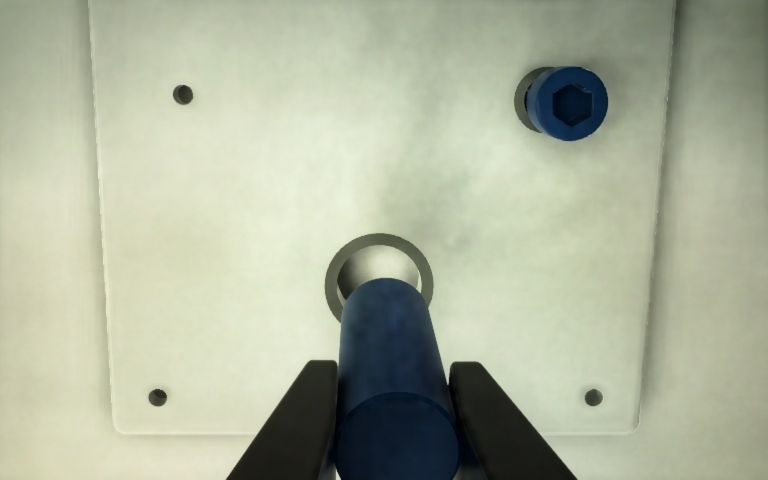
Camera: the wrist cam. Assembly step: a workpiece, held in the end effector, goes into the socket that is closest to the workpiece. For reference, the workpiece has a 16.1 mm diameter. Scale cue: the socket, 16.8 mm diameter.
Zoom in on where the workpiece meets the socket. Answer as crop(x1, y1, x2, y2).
crop(200, 130, 550, 480)
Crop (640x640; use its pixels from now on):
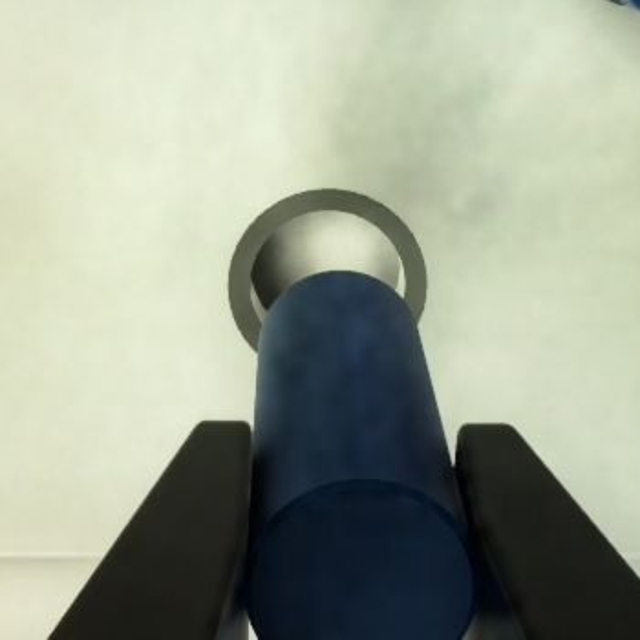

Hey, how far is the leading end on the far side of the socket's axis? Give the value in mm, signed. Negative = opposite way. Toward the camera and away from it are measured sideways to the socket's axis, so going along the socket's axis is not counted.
1.7

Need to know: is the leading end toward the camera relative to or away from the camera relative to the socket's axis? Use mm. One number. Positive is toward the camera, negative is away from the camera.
-1.7

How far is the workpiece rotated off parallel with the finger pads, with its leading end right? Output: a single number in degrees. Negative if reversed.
0

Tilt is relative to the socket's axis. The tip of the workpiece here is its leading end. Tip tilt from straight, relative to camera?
2° toward the camera.

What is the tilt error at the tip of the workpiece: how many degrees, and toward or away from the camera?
2° toward the camera
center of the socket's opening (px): [327, 286]
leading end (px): [339, 345]
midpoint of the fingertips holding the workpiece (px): [335, 473]
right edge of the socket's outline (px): [405, 277]
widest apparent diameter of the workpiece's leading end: 161 px
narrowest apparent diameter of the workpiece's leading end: 152 px
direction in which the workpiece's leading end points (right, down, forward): [-0.03, -0.25, 0.97]
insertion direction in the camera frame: [-0.04, -0.21, 0.98]

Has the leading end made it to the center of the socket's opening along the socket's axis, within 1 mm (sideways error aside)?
no
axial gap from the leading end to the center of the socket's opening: 16.2 mm
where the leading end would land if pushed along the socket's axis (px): [333, 300]
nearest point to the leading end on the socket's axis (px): [332, 330]
